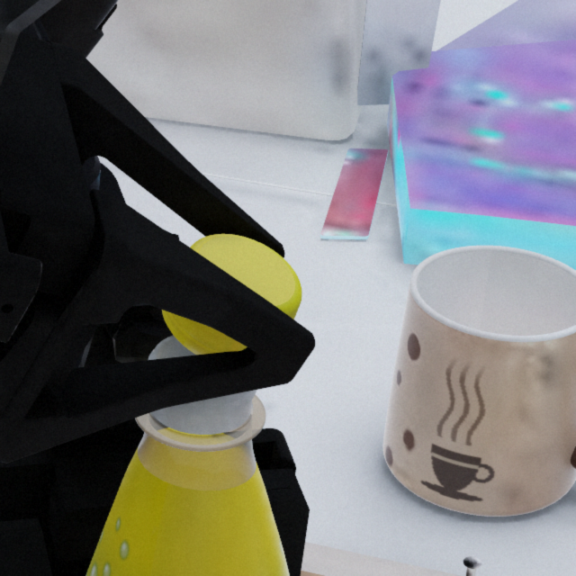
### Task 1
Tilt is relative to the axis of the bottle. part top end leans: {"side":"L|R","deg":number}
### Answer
{"side":"R","deg":17}
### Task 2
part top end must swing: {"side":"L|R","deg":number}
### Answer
{"side":"L","deg":17}
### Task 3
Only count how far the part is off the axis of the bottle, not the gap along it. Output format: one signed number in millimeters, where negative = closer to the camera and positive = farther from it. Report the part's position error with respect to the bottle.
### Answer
4.4
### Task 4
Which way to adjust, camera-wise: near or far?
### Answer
Near.
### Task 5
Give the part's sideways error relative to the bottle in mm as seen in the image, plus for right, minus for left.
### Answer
+3.7 mm
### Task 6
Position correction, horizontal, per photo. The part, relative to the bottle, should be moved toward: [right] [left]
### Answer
Left
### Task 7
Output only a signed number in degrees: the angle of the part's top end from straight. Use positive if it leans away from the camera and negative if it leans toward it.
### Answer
-9
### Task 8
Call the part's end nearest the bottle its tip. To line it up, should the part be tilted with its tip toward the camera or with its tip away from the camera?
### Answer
Tilt it 9° with its tip toward the camera.
